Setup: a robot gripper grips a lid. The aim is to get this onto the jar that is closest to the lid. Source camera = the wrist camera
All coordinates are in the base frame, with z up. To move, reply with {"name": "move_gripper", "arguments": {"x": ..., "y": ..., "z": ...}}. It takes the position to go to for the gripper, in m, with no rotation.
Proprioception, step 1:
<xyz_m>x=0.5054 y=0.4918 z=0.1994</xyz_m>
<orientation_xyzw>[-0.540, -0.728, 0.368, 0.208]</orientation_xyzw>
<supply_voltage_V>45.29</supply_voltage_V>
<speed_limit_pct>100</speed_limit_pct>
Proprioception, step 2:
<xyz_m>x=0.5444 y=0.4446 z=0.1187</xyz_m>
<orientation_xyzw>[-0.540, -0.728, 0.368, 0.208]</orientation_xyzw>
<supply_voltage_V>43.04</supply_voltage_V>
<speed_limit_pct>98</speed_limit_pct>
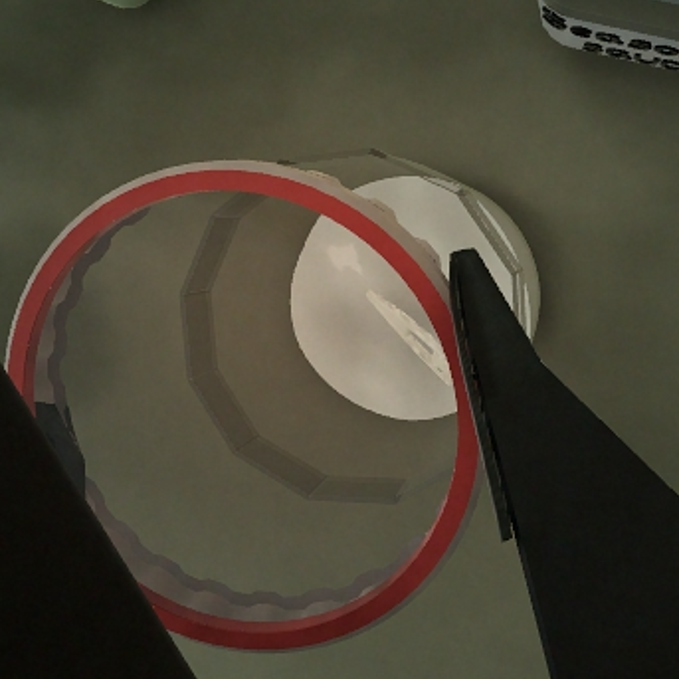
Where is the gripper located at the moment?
x=0.5444 y=0.4446 z=0.1187
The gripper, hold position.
{"name": "move_gripper", "arguments": {"x": 0.5444, "y": 0.4446, "z": 0.1187}}
